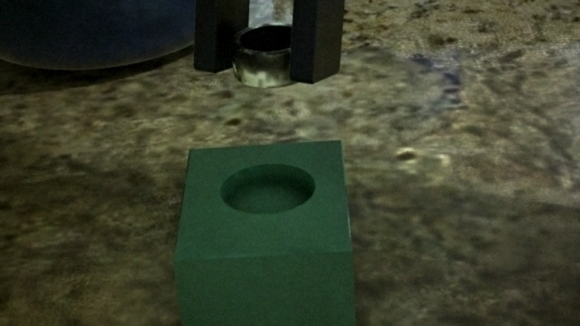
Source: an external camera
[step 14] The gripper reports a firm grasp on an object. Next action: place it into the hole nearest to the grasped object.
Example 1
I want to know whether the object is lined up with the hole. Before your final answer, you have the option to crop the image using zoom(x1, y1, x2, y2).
zoom(170, 0, 460, 290)
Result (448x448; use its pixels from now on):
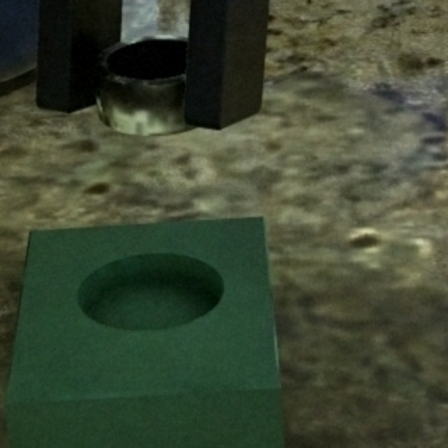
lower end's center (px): (158, 110)
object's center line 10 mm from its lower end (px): (155, 63)
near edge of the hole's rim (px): (153, 330)
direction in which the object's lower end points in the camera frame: [0.06, 0.87, 0.49]
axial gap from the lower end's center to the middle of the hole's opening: 36.7 mm
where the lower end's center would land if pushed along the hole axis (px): (172, 271)
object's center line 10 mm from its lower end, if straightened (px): (155, 63)
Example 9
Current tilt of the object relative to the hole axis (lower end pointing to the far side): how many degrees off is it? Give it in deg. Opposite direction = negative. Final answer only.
-1
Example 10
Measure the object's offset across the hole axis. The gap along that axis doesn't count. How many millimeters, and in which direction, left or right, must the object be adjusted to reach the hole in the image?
4.8 mm, left
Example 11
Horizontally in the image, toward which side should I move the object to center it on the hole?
The left.
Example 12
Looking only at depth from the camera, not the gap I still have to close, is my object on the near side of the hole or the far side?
It's on the far side.
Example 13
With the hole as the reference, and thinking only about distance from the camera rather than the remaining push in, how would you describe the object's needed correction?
Closer to the camera
